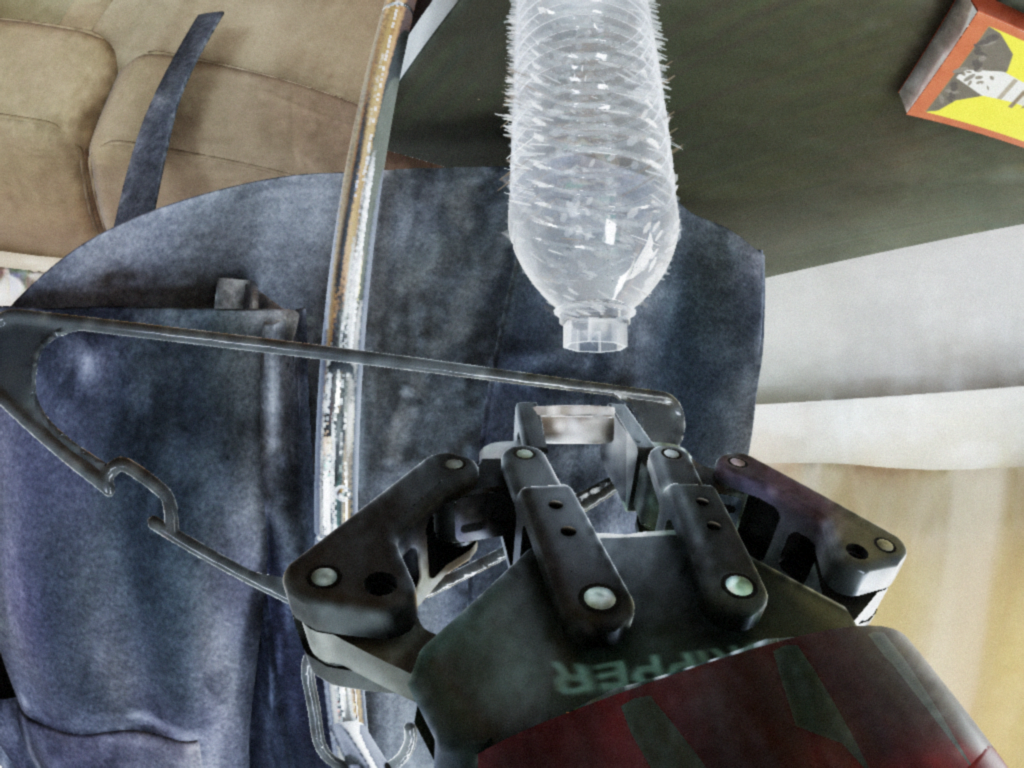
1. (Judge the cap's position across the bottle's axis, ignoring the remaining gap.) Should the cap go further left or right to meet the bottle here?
right

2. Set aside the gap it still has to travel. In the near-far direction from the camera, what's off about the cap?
It's too near the camera.
